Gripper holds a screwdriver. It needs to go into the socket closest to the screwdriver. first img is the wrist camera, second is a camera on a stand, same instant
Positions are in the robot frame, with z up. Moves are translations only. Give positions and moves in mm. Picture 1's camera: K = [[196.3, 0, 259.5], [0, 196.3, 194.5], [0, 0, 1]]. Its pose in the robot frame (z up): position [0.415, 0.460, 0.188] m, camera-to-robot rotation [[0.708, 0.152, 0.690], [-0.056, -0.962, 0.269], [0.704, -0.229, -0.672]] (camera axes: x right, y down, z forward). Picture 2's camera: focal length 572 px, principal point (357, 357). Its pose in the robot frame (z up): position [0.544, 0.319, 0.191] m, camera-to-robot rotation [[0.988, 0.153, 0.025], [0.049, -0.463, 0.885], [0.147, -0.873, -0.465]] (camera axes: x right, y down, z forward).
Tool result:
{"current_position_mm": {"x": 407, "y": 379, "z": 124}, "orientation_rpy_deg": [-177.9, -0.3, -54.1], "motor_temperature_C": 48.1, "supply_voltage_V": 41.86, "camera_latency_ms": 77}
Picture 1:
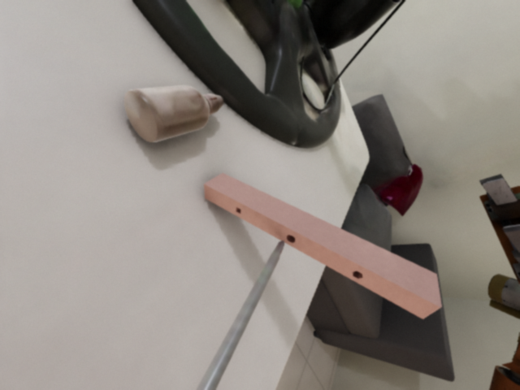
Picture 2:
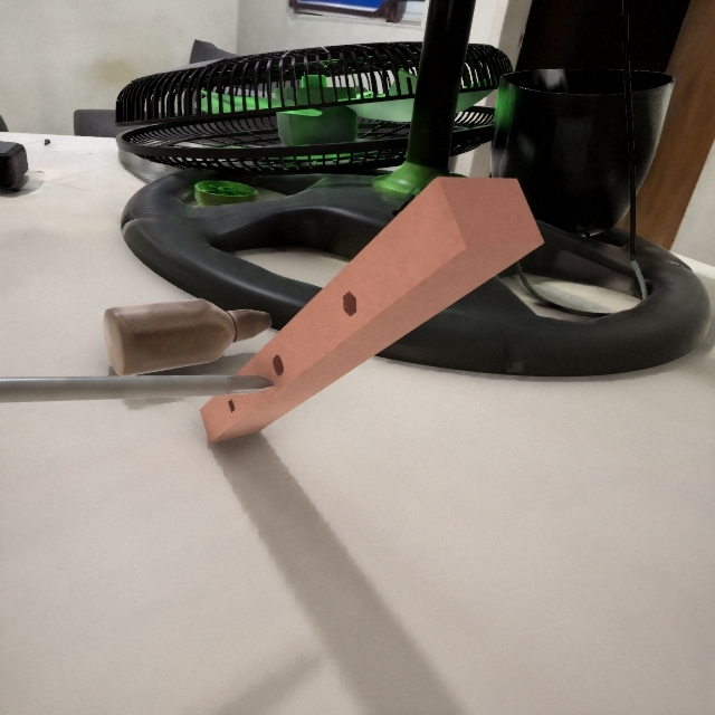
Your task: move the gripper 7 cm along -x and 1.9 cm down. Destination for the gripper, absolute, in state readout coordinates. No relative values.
{"x": 337, "y": 379, "z": 105}
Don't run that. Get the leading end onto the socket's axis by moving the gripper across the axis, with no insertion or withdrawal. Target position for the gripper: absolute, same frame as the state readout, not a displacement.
{"x": 407, "y": 379, "z": 130}
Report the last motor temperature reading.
48.1 C
